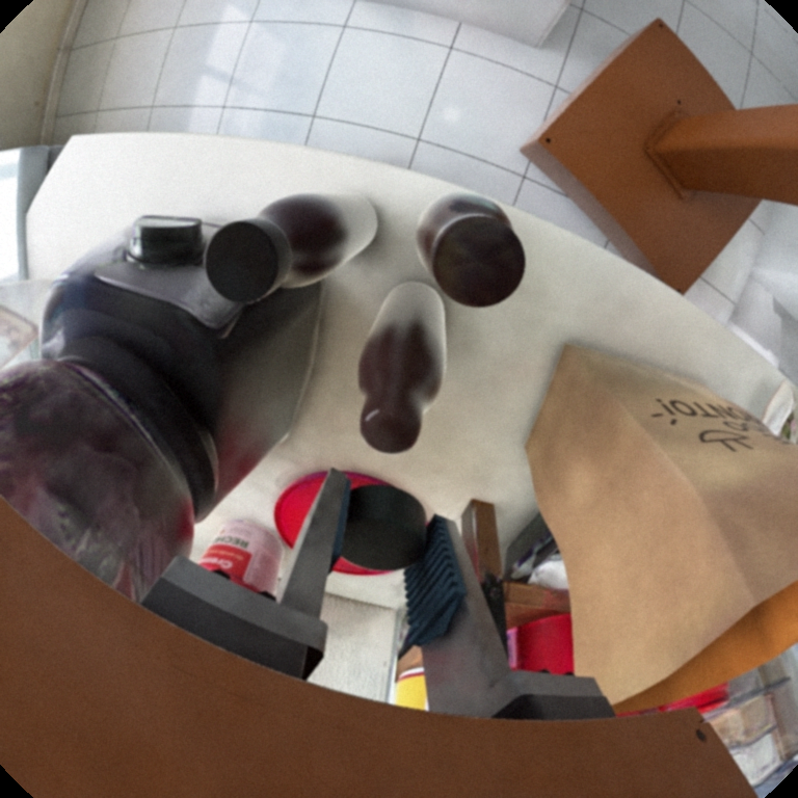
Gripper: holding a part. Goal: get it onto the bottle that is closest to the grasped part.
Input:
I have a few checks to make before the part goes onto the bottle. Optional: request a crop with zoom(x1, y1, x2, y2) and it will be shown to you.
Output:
zoom(290, 380, 490, 580)
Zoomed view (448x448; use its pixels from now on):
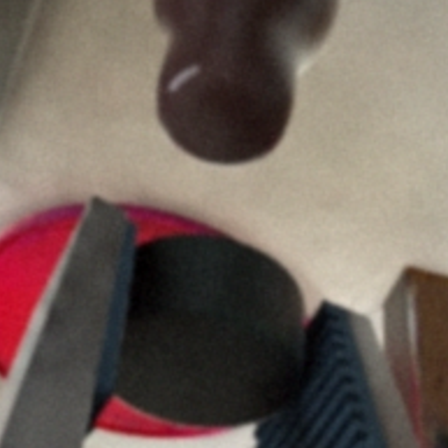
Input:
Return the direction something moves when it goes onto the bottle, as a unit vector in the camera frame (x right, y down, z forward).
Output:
[0.10, -0.51, 0.85]
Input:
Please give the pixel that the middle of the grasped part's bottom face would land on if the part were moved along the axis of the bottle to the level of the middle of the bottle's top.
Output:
(231, 155)
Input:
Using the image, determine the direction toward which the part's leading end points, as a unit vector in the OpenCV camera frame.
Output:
[0.10, -0.54, 0.84]
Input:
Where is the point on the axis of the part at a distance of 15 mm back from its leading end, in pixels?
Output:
(192, 377)
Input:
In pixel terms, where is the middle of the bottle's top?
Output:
(220, 123)
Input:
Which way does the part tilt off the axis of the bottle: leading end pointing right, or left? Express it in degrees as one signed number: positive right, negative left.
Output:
0
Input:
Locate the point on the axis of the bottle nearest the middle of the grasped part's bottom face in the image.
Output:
(191, 267)
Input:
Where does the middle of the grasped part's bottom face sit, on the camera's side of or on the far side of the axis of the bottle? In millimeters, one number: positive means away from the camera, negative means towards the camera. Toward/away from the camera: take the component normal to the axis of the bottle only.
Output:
+7.0
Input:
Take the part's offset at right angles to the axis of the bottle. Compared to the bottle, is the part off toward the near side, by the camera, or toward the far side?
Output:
Toward the far side, 7.0 mm.
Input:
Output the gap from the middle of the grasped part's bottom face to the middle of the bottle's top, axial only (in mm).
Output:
36.8 mm
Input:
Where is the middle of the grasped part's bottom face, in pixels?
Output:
(206, 300)
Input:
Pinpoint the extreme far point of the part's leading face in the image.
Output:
(194, 356)
